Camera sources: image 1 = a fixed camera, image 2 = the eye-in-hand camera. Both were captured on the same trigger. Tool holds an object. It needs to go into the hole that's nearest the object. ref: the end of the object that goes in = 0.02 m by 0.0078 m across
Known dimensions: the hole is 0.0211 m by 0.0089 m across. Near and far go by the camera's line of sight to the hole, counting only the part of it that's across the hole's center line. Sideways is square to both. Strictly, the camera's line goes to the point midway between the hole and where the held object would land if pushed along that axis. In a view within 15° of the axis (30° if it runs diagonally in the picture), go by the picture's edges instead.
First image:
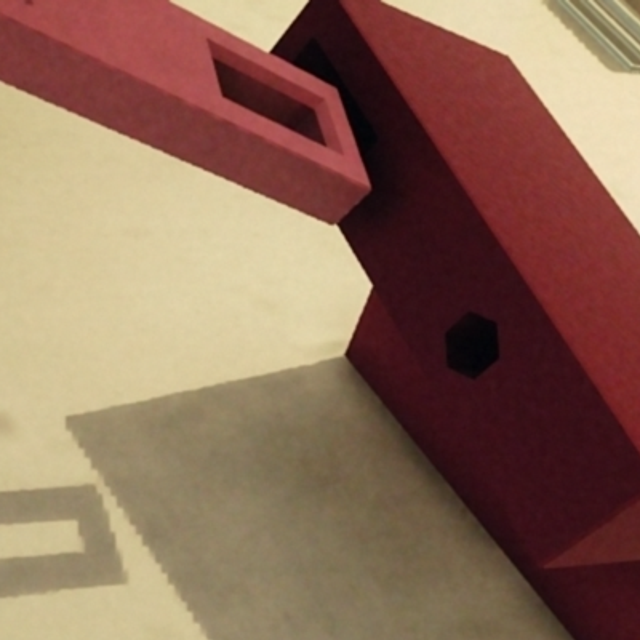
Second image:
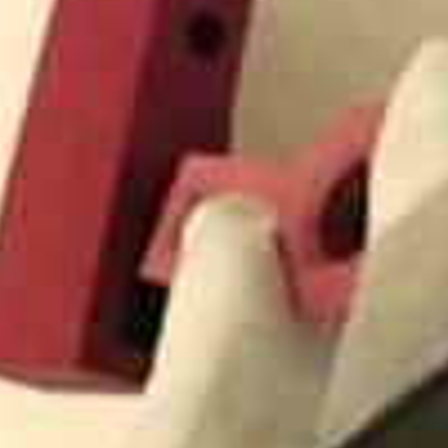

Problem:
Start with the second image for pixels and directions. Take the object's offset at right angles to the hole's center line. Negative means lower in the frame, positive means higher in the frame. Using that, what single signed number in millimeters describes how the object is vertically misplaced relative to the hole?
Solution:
+9 mm

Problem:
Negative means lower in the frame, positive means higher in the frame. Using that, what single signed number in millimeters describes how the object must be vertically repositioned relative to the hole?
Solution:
-9 mm

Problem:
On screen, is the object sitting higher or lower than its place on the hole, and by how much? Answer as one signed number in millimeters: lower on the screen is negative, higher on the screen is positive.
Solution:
+9 mm

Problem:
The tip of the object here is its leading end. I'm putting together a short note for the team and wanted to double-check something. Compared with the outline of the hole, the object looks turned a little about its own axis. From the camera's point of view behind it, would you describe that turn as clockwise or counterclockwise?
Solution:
Clockwise

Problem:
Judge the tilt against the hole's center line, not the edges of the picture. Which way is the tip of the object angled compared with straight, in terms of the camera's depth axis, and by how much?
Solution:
Away from the camera, 7°

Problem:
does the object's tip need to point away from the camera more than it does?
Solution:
no

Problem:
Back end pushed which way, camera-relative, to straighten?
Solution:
Away from the camera.

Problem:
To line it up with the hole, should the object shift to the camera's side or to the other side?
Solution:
the camera's side

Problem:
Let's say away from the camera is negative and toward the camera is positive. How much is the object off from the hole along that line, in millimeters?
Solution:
-5 mm

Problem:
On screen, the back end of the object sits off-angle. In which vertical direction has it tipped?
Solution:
Down

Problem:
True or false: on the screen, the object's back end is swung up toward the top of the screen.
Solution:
False

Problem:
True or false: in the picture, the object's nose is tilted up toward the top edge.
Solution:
True
